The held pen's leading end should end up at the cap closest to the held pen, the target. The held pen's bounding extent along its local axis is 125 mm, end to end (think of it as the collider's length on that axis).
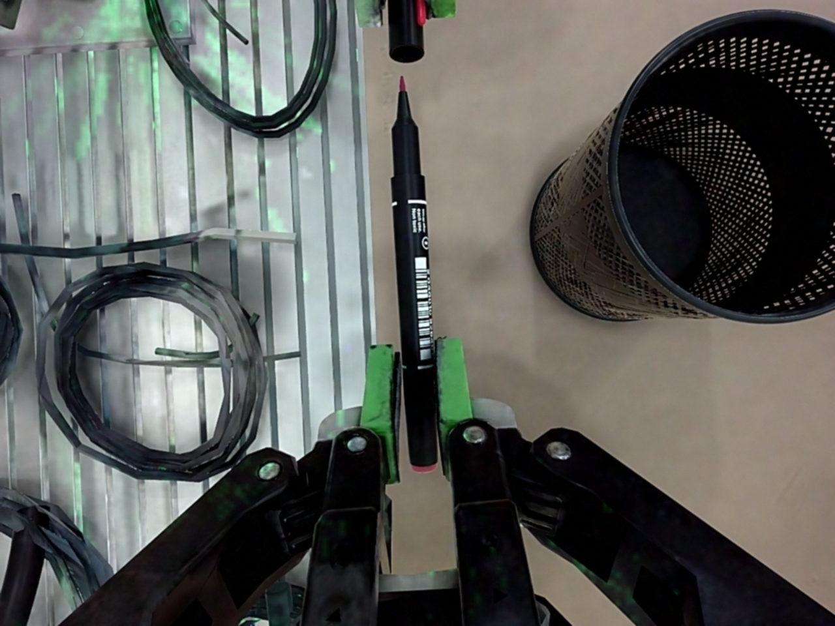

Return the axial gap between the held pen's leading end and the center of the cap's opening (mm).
5.6 mm
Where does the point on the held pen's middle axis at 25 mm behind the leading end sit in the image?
[406, 158]
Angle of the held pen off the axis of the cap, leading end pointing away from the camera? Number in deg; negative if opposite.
-4
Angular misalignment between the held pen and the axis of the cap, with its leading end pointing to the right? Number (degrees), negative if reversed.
-1
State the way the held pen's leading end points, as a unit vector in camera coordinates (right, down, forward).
[-0.06, -1.00, -0.07]
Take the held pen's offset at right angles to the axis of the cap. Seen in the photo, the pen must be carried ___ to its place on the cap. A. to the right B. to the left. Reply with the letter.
A
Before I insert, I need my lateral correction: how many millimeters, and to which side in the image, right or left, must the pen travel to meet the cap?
1.8 mm, right
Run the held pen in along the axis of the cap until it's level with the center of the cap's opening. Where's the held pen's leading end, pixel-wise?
[401, 57]
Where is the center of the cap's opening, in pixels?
[406, 54]
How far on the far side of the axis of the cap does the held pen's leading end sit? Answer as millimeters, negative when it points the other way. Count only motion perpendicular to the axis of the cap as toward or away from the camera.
1.9
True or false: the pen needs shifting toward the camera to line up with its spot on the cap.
True
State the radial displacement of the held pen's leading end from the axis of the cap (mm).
2.6 mm
